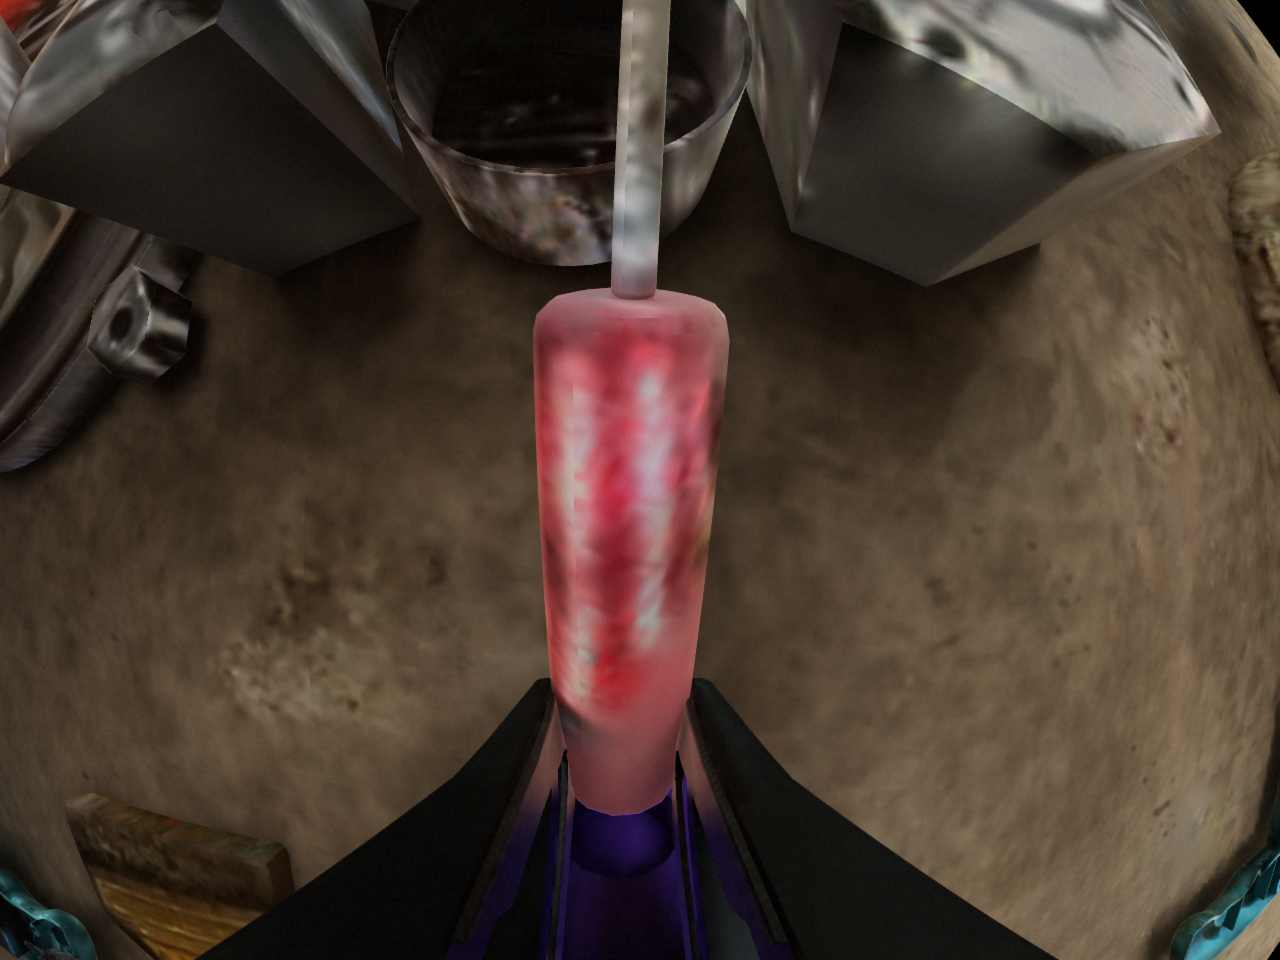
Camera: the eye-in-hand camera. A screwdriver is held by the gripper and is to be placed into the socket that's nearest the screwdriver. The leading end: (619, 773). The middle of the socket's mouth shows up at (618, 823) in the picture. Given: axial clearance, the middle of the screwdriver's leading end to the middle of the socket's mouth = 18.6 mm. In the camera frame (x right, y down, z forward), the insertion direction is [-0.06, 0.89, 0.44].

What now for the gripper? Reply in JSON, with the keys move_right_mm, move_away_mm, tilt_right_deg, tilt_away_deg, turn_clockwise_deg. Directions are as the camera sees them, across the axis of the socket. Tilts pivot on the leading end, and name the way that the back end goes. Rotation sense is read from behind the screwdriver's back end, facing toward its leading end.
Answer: {"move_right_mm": 0.4, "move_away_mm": -0.1, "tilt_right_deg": 1, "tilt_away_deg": 1, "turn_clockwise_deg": 0}
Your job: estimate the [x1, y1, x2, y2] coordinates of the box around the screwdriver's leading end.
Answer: [564, 733, 673, 818]
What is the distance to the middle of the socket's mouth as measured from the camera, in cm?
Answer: 13.1 cm
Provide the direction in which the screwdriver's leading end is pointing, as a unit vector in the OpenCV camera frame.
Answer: [-0.04, 0.89, 0.46]
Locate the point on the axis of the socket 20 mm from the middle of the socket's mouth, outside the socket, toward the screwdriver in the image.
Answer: (621, 770)
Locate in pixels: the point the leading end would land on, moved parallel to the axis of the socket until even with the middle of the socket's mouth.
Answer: (616, 823)
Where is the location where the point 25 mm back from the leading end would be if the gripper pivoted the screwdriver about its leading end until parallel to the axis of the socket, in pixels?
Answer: (624, 683)
